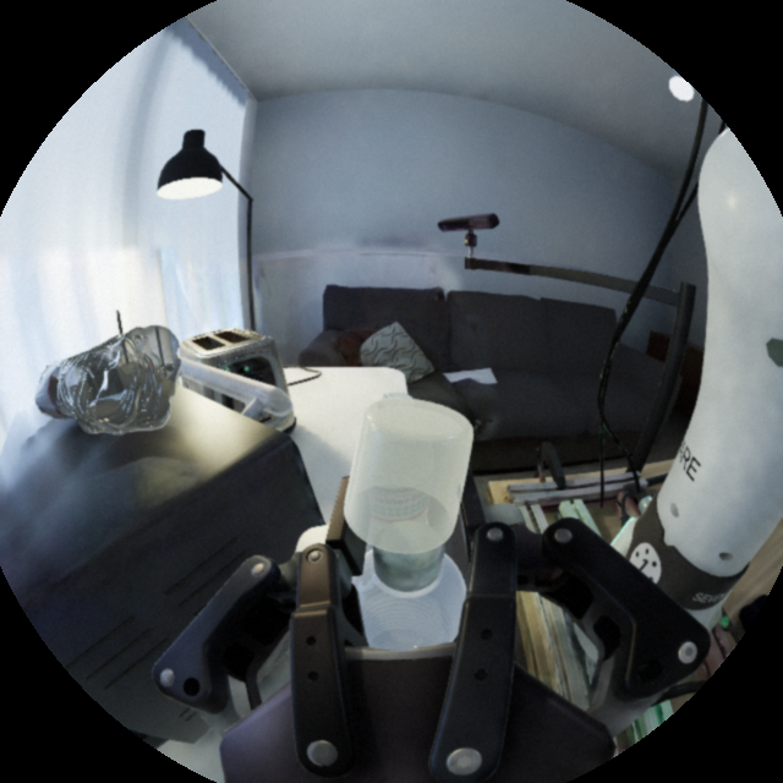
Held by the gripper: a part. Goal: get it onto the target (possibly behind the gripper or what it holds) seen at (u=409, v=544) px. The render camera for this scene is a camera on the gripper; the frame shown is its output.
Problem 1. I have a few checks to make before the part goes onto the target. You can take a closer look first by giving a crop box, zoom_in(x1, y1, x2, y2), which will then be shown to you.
zoom_in(290, 370, 540, 620)
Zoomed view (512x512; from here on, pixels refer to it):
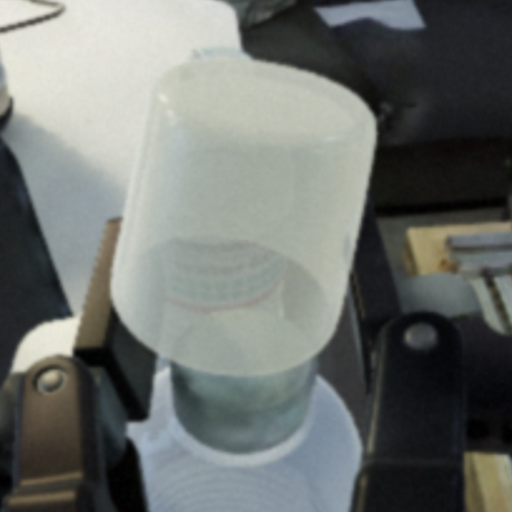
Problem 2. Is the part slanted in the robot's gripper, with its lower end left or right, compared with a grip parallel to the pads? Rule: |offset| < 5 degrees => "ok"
left
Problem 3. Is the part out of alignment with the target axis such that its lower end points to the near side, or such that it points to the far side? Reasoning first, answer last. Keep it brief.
If it were straight, the part would be seen about 42° from end-on
It's seen about 51° from end-on
Its tail end leans 51 - 42 = 9° to the far side, so its lower end points to the near side
Answer: near side
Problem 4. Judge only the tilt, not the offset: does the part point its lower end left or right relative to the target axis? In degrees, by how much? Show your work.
Lower end at [225, 295]
30 mm back along its center line: [257, 142]
If it were straight, that would be at [230, 154]
The difference has a component of 27.2 px right
At about 6.83 px/mm, that's 27.2 / 6.83 = 4.0 mm
Its tail end leans asin(4.0 / 30) = 8° that way, so its lower end points left
Answer: 8 degrees left
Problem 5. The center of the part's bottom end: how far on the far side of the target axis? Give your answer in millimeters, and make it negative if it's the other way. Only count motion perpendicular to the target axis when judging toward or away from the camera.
+3.8
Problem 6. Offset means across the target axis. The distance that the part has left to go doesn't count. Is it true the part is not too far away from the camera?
No
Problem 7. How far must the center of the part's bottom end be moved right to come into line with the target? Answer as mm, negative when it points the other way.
+3.9
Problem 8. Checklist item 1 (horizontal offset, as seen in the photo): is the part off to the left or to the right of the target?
Left
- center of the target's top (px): [244, 357]
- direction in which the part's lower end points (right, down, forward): [-0.15, 0.95, 0.27]
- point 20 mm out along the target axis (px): [249, 284]
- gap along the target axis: 13.0 mm
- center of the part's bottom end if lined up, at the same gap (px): [247, 312]
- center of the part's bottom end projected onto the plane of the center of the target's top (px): [223, 340]
